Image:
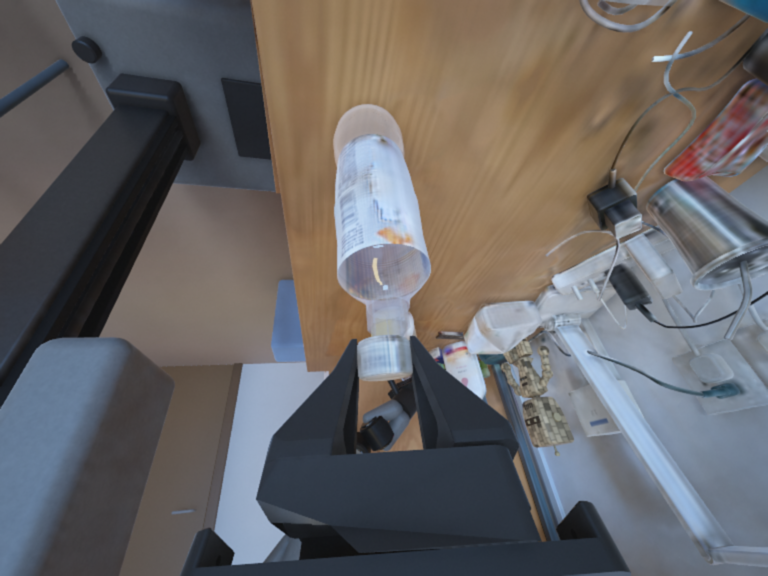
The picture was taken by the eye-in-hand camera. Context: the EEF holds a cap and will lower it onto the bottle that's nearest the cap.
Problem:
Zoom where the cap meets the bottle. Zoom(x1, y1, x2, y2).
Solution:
zoom(320, 290, 430, 400)
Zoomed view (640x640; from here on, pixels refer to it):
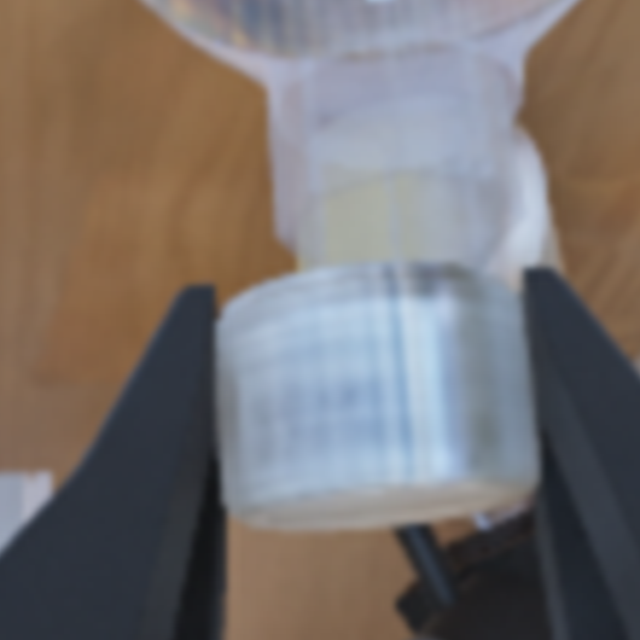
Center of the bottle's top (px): (402, 227)
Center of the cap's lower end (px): (365, 297)
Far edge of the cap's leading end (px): (371, 330)
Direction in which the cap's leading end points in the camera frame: [-0.09, -0.91, 0.41]
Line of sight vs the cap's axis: 75.8°
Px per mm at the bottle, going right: 10.4
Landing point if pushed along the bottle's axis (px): (359, 235)
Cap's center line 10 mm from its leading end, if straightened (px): (376, 399)

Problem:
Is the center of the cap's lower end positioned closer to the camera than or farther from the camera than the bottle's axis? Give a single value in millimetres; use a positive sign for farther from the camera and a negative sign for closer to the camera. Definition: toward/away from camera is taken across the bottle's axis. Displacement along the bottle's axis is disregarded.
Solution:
0.5

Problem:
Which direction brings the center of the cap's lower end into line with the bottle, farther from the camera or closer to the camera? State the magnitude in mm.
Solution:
0.5 mm closer

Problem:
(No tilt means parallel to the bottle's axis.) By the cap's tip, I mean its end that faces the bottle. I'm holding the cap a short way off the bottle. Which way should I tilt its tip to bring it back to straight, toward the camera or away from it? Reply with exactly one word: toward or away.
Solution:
away

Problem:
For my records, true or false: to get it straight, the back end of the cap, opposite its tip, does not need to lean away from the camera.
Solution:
True
